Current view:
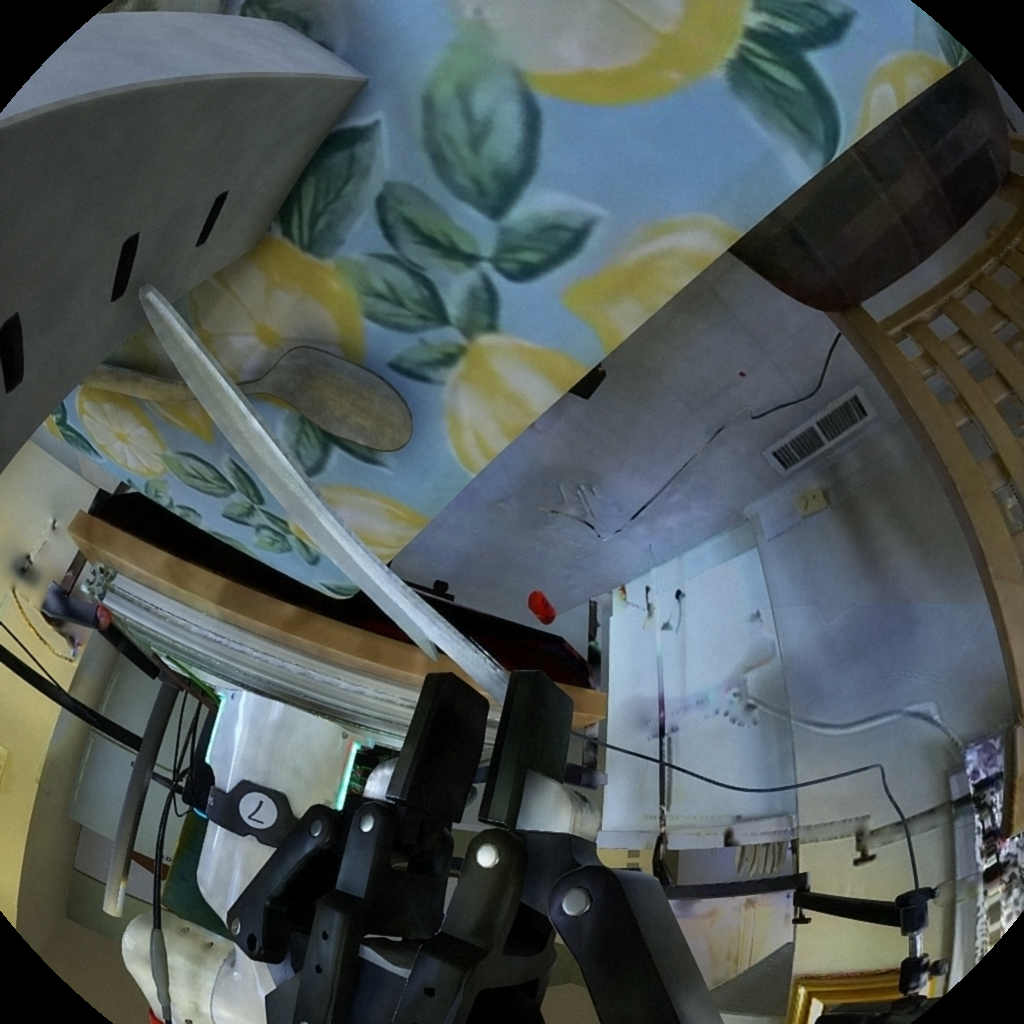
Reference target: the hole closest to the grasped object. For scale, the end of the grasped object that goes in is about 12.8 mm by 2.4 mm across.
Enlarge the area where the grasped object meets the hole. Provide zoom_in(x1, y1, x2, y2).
zoom_in(70, 180, 360, 470)
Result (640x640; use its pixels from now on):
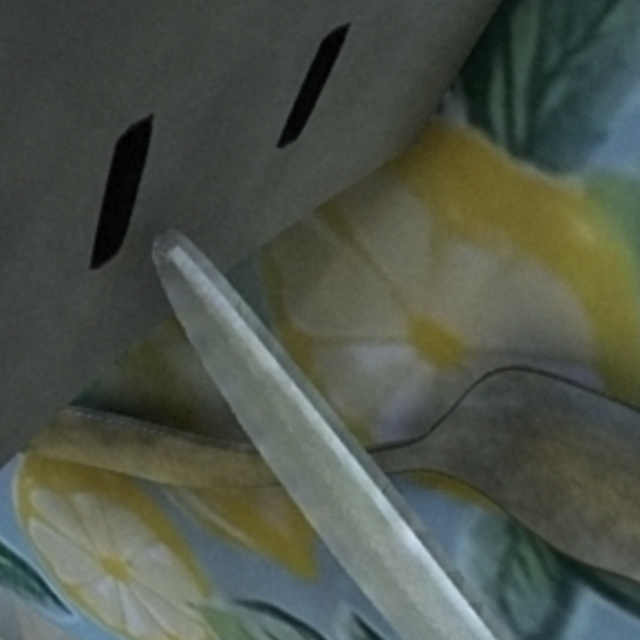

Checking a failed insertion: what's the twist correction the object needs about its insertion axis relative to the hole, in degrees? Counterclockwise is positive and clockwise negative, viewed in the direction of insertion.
-8°

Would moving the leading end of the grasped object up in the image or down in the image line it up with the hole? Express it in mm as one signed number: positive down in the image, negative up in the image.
-1.0

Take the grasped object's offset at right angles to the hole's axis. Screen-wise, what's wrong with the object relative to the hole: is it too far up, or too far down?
It's too far down on the screen.

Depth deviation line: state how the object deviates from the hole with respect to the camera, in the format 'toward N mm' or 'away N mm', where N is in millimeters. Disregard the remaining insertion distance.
away 7.0 mm

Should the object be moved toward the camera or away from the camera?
toward the camera

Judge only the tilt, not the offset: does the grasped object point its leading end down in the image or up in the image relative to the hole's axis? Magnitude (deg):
14° up

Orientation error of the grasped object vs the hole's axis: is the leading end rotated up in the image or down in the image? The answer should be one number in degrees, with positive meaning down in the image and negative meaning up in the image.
-14

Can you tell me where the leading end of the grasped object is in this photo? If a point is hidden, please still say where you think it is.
[157, 237]

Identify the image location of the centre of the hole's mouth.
[120, 195]

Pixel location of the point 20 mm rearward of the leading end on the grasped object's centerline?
[265, 391]

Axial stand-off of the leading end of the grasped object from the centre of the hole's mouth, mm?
2.6 mm

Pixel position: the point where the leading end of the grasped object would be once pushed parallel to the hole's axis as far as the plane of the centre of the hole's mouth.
[139, 224]

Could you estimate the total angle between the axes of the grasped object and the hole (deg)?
14
